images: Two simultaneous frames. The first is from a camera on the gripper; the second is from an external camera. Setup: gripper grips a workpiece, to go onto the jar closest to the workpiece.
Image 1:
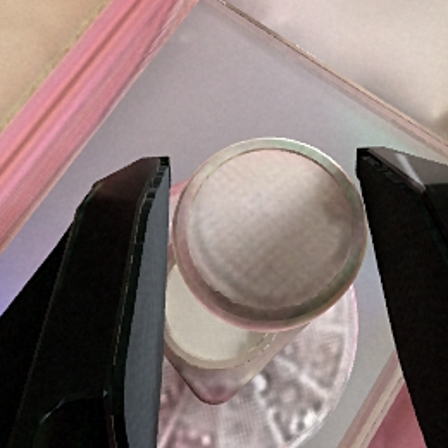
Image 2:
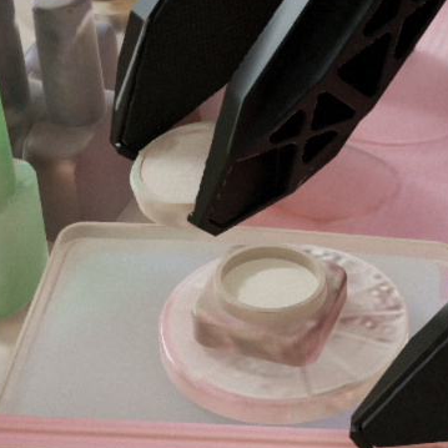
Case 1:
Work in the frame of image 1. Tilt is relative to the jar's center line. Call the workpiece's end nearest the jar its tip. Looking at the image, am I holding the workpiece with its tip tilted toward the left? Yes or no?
Yes

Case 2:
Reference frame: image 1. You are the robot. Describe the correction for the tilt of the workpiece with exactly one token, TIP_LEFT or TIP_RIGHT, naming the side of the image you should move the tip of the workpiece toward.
TIP_RIGHT

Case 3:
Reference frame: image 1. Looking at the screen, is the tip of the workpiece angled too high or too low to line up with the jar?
Too low

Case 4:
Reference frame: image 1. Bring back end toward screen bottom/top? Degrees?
Toward screen bottom, 11°

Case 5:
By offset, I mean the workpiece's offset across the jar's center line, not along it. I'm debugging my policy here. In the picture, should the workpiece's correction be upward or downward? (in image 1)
Downward

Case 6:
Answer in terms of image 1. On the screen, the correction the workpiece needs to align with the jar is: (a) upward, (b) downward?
(b) downward
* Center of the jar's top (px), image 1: [220, 297]
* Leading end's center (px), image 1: [268, 234]
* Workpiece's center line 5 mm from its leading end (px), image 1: [270, 226]
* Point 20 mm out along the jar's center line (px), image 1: [213, 299]
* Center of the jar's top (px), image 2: [269, 276]
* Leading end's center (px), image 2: [205, 184]
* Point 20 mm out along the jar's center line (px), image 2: [266, 204]
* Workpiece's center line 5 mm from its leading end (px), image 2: [199, 166]
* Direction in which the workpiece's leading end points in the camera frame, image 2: [0.17, 0.73, 0.66]
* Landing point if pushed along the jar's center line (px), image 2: [211, 268]
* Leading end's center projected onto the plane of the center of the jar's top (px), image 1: [266, 244]
